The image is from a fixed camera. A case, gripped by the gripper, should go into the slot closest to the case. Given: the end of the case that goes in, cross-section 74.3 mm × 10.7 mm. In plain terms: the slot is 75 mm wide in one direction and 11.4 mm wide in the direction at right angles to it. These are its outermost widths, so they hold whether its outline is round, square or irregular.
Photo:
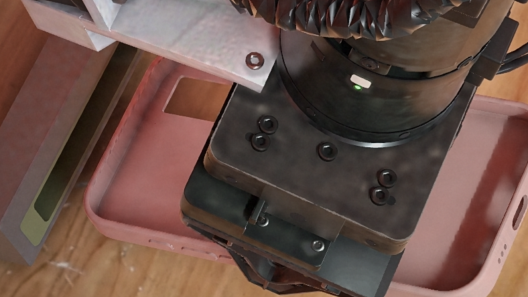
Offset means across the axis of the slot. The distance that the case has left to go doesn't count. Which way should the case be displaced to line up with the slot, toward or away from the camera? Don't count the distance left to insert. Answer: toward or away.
away

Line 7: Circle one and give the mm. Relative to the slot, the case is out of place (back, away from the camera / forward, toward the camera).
Forward, toward the camera, 4.6 mm

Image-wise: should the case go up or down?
Up

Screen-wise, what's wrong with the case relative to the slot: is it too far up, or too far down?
It's too far down on the screen.
